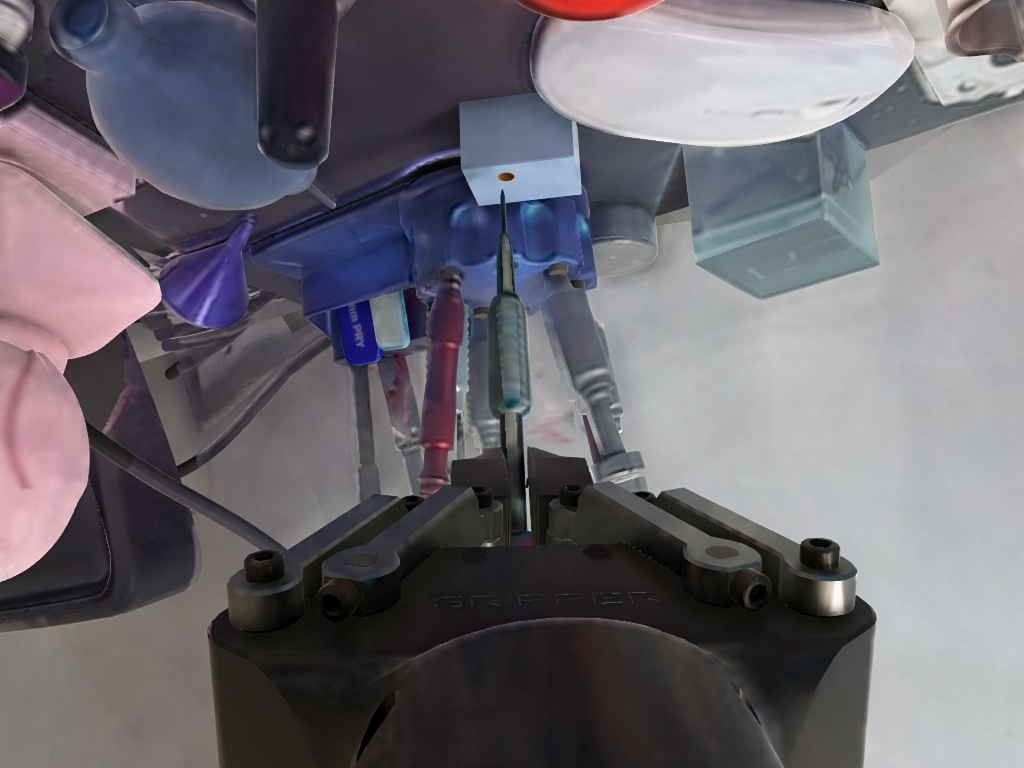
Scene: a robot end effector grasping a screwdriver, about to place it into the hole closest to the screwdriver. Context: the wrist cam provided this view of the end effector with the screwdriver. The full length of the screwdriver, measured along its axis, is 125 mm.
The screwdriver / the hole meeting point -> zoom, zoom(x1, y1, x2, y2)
zoom(400, 110, 580, 290)
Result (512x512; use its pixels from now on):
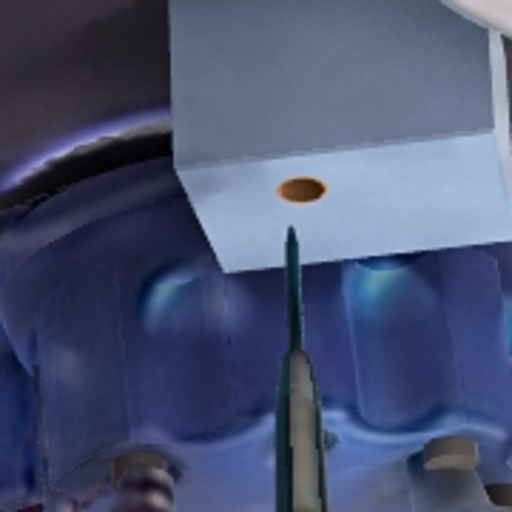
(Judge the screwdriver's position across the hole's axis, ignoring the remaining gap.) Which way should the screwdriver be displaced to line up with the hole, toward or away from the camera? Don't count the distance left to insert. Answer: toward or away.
away
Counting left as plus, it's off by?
1.4 mm
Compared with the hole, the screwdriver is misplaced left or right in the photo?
Left
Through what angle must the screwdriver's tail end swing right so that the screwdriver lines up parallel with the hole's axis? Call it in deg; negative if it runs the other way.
0
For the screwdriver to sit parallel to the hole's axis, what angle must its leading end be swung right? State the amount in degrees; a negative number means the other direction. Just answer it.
0
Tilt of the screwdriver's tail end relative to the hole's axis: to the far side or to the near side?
Near side
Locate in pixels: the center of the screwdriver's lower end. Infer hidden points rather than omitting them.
(291, 227)
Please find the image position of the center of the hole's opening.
(302, 190)
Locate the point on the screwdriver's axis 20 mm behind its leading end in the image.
(297, 371)
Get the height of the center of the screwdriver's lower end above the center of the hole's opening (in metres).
0.0089
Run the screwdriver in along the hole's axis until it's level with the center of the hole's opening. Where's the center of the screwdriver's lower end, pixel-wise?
(288, 155)
